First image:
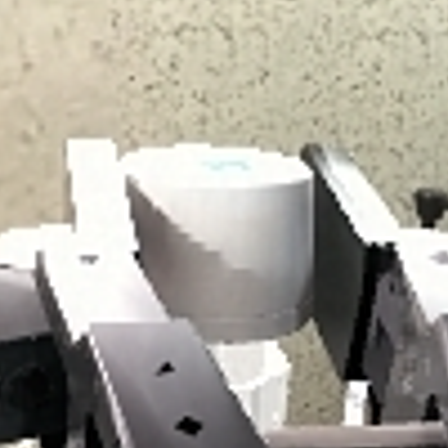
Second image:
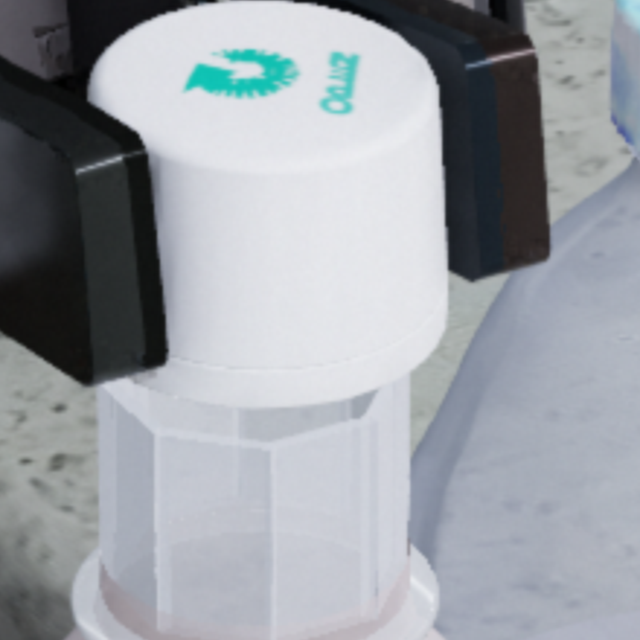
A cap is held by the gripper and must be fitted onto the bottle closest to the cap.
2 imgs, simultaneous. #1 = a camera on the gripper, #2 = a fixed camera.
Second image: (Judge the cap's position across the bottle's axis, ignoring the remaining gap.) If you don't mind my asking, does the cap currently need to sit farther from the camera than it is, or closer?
farther
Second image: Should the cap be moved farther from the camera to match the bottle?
Yes
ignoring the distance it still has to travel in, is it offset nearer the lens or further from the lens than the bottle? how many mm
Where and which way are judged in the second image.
nearer the lens, 2 mm
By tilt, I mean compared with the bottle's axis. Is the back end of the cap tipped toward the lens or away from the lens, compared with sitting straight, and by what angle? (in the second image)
Toward the lens, 2°
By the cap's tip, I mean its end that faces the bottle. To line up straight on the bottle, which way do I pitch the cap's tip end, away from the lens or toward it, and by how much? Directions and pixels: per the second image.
Toward the lens, 2°
